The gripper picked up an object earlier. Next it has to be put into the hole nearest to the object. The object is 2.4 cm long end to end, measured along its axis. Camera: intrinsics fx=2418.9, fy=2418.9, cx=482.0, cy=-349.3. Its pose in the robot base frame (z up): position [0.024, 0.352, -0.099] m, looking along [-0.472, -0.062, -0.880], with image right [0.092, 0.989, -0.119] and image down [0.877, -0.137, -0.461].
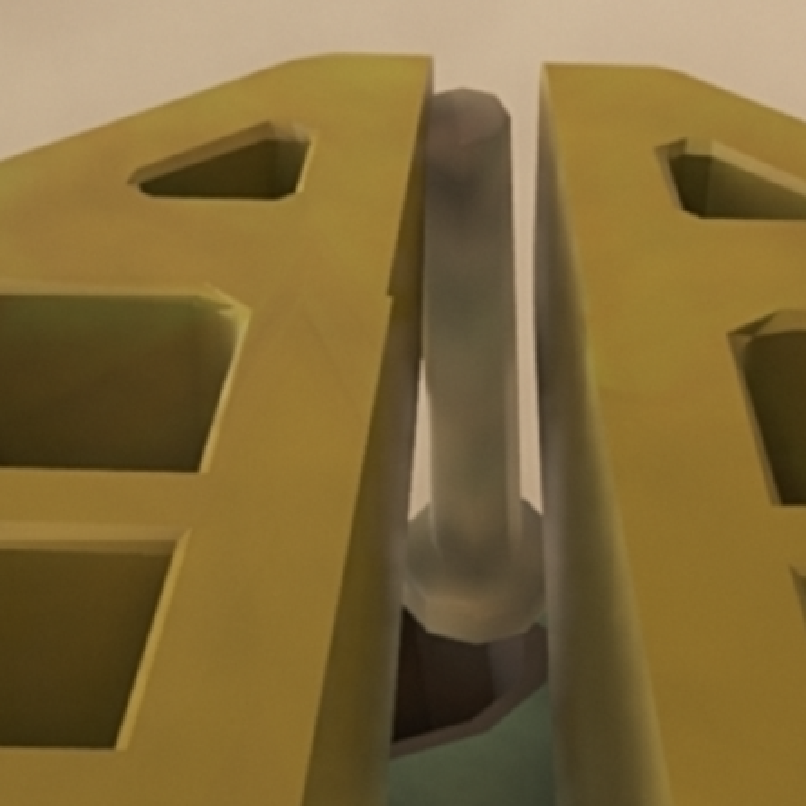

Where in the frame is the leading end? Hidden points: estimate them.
(478, 584)
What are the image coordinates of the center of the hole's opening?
(402, 671)
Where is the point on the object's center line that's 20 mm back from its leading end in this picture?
(464, 199)
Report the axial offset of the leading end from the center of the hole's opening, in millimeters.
3.5 mm
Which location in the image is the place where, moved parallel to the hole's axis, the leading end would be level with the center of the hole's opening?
(490, 661)
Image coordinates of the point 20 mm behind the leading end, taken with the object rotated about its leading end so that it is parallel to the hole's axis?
(409, 130)
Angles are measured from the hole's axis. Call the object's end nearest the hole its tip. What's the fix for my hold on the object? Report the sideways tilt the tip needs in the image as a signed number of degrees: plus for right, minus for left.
4.6°
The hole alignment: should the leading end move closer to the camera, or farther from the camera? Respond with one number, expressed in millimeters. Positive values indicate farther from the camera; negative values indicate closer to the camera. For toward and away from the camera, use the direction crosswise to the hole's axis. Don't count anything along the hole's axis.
0.5
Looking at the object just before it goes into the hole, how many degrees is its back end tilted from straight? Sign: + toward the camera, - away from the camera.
+18.4°
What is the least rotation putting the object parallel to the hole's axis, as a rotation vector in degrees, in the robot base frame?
[4, -17, 6]
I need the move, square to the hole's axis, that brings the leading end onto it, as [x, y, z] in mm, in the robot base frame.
[0.0, -3.8, 0.0]
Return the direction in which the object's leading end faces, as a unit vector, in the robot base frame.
[0.60, -0.12, -0.79]
